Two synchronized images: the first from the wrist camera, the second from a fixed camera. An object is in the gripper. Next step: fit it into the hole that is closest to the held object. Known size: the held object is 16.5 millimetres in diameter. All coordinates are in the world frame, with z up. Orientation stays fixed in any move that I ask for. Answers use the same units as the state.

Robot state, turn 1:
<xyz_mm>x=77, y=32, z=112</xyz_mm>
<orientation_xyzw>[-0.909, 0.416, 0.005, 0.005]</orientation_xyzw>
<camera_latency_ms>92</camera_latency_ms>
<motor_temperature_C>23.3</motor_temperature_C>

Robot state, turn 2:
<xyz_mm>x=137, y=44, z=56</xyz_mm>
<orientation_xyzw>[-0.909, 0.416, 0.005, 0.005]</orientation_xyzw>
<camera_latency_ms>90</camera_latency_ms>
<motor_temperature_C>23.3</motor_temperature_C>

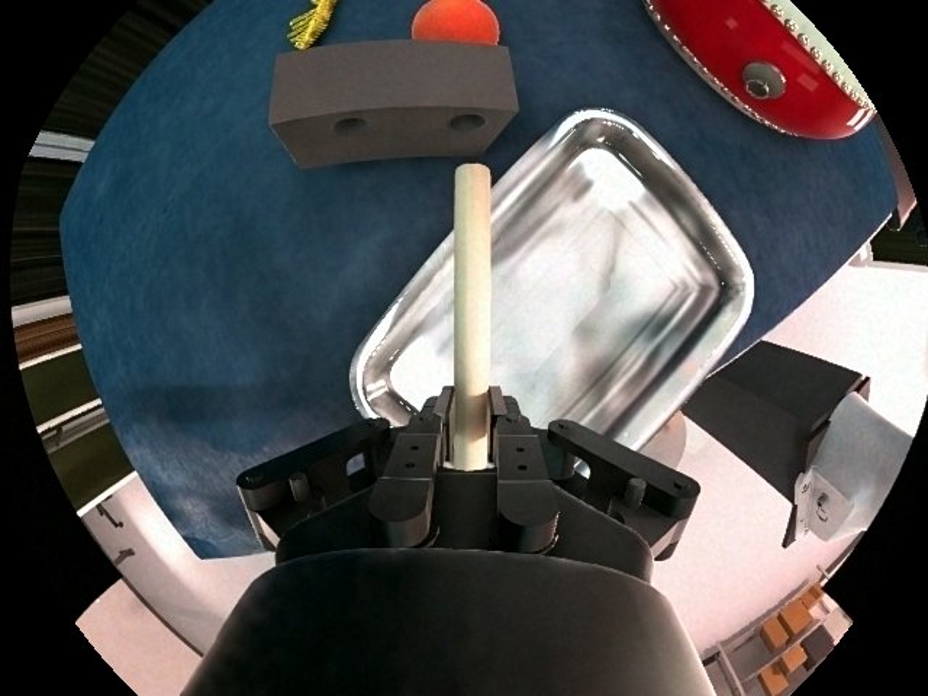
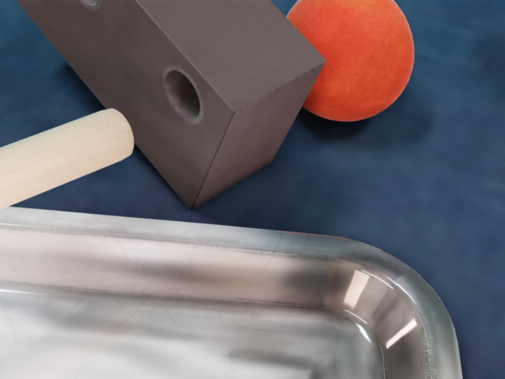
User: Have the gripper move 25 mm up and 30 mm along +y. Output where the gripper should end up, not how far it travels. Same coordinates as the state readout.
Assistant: x=137, y=74, z=81
